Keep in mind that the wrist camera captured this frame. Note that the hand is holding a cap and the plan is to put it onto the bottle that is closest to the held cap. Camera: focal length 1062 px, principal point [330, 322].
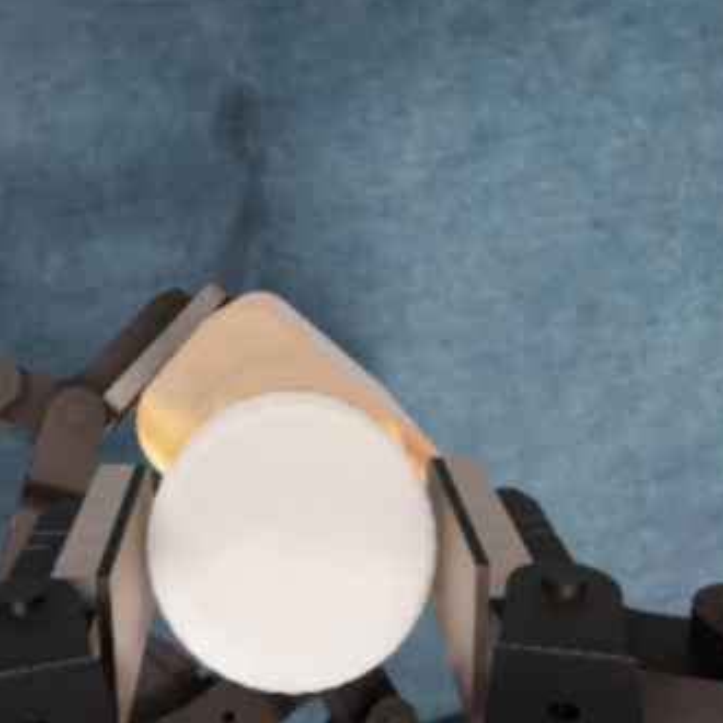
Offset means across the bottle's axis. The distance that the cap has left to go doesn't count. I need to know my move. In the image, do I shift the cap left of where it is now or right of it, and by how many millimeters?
Right of it, 0.6 mm

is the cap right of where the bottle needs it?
no

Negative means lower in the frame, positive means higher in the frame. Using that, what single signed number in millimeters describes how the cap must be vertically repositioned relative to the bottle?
+2.0 mm
